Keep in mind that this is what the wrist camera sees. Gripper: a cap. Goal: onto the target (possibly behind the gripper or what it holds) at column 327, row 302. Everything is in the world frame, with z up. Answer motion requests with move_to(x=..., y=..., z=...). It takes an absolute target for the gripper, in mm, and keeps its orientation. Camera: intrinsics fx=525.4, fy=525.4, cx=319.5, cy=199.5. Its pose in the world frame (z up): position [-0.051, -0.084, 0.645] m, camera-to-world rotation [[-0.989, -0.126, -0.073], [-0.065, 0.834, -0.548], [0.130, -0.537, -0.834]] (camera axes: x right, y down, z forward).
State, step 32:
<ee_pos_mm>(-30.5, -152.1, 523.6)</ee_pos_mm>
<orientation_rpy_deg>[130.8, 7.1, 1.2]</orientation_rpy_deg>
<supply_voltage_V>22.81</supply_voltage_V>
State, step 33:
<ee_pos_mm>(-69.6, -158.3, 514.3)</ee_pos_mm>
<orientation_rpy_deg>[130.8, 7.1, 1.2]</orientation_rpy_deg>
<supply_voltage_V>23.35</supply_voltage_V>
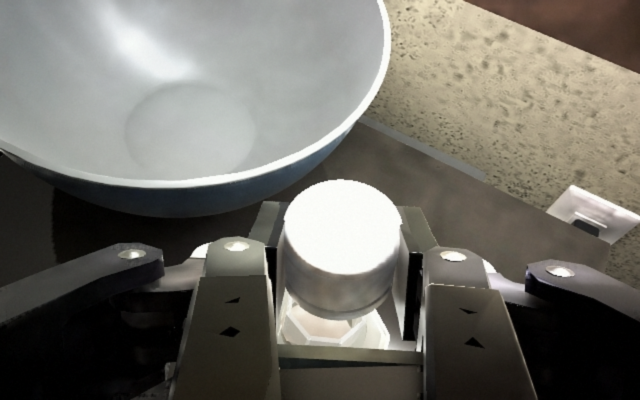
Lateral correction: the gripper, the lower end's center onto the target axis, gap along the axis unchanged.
move_to(x=-69.5, y=-156.2, z=514.3)
